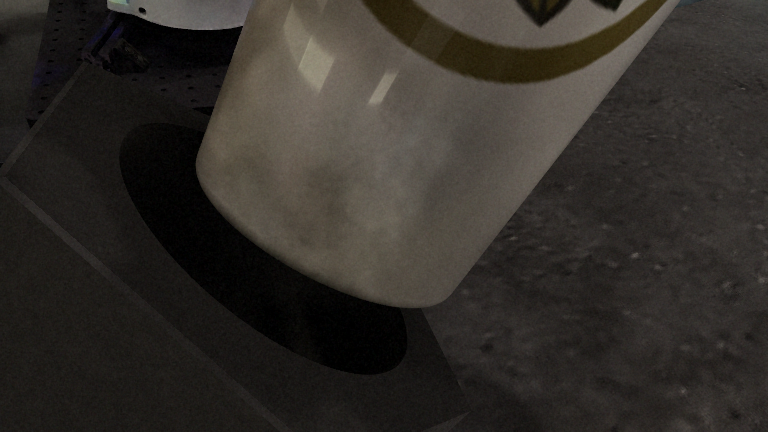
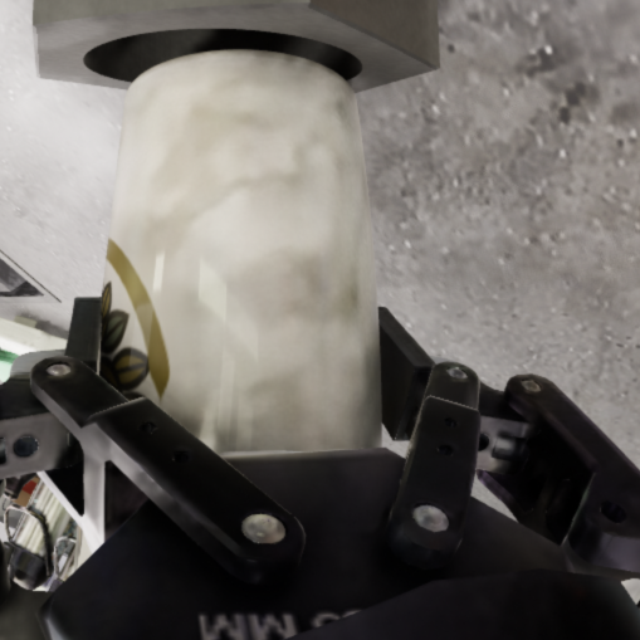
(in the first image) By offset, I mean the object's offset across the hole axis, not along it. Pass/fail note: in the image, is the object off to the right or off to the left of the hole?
Off to the right
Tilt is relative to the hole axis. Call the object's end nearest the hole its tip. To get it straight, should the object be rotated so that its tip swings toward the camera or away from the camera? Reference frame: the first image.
Toward the camera
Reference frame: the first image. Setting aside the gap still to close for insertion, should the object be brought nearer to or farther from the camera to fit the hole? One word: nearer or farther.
nearer
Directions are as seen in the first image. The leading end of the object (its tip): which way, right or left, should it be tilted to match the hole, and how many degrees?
Left, 12°
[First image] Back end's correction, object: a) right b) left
a
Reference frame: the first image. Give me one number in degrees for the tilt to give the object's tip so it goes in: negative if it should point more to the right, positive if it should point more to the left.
+12°
